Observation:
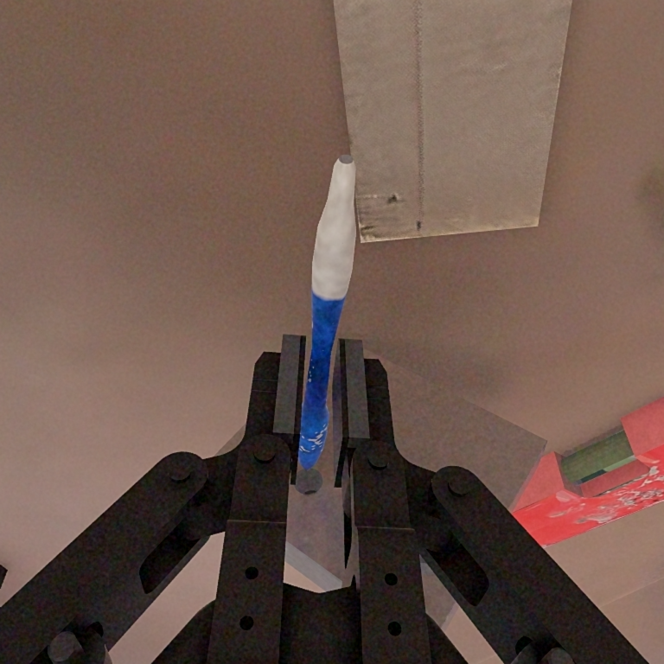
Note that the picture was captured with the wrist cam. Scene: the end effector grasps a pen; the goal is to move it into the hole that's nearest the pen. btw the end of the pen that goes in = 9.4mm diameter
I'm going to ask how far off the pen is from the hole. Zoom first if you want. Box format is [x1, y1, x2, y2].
[250, 410, 350, 510]
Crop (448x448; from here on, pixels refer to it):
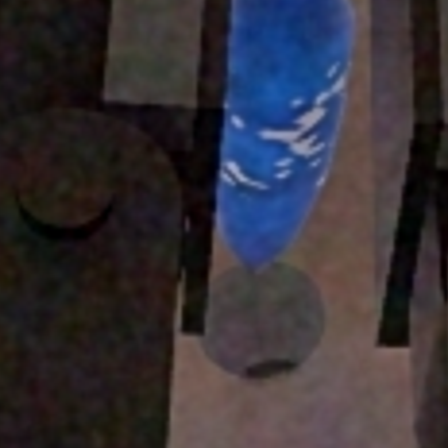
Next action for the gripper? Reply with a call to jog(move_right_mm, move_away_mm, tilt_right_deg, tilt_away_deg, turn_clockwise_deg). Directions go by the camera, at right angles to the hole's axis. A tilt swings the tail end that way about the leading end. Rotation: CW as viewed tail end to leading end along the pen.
jog(0.0, -0.8, -7, 9, 0)
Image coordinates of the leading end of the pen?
(252, 266)
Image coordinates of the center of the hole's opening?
(260, 318)
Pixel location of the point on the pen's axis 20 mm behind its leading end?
(265, 168)
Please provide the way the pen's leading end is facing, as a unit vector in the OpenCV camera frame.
[-0.09, 0.59, 0.81]
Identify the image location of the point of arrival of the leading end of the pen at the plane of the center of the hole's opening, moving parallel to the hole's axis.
(259, 310)
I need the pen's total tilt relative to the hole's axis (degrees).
10.7 deg
